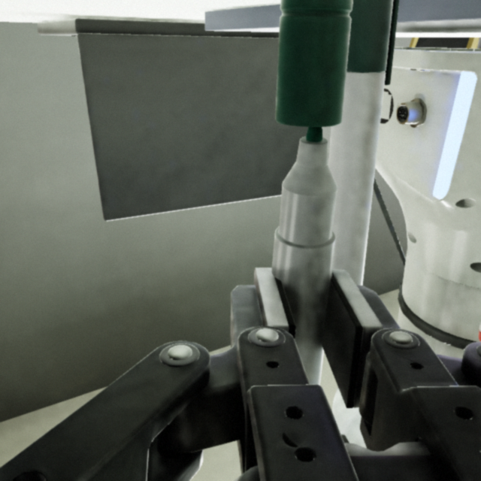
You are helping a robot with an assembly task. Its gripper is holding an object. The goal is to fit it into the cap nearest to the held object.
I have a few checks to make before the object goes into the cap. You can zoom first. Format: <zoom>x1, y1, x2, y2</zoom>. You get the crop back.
<zoom>230, 90, 380, 240</zoom>
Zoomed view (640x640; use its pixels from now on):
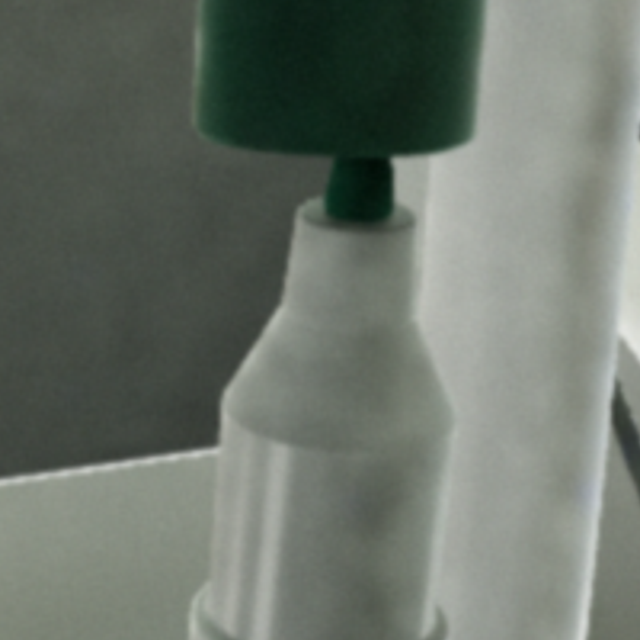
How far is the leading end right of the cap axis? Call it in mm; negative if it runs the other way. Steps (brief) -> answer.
Leading end at [364, 143], cap at [333, 135]
Gap along the axis ≈ 0.5 mm
Pushed straight in, it lands at [364, 135]
Its miss has a component of 31.7 px right
Scale that way ≈ 17.67 px/mm
Offset = 31.7 / 17.67 = 1.8 mm
=> +1.8
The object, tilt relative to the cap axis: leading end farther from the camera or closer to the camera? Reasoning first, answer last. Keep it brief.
Leading end at [364, 143]
30 mm back along its center line: [322, 613]
If it were straight, that would be at [337, 637]
The difference has a component of 20.1 px farther from the camera
At about 5.51 px/mm, that's 20.1 / 5.51 = 3.6 mm
Its tail end leans asin(3.6 / 30) = 7° that way, so its leading end points closer to the camera
=> Closer
